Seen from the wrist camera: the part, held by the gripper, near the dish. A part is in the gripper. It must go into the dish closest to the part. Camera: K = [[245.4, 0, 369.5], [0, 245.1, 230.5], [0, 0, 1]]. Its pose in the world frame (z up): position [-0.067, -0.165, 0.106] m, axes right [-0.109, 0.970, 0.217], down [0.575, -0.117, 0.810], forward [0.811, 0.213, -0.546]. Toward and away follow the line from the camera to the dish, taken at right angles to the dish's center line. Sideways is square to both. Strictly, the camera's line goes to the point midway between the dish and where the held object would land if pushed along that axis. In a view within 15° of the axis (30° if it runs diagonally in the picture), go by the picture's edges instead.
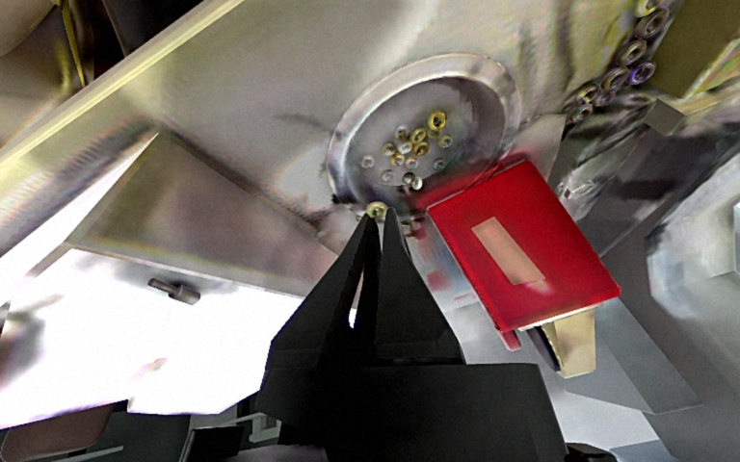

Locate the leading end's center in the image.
(377, 207)
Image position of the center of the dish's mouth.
(423, 164)
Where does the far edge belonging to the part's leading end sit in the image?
(381, 214)
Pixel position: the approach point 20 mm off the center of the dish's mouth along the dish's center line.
(436, 188)
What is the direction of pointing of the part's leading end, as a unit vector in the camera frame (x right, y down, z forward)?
[0.01, -0.82, 0.57]
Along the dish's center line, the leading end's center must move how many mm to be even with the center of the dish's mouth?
26 mm
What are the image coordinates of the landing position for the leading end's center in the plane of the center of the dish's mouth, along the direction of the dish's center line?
(366, 172)
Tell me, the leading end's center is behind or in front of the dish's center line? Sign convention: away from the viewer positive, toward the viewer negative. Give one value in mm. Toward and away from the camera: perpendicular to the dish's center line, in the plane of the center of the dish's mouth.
-12
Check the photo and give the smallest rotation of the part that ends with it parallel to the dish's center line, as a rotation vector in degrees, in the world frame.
[-13, -1, 0]
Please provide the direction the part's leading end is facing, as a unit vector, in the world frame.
[-0.02, 0.23, -0.97]
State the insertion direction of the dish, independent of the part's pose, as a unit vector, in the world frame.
[0.00, 0.00, -1.00]
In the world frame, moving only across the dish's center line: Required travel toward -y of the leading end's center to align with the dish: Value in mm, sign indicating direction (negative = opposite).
-34
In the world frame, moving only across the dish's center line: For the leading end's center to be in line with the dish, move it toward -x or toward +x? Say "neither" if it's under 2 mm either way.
-x
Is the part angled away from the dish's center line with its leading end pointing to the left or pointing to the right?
right
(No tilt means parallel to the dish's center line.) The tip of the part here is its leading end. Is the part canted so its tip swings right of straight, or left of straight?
Right
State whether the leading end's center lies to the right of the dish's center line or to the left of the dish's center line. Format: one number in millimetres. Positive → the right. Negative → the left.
-32
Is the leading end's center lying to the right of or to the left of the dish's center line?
left
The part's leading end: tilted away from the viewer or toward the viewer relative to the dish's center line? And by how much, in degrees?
away, 5°
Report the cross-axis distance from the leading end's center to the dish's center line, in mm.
34 mm
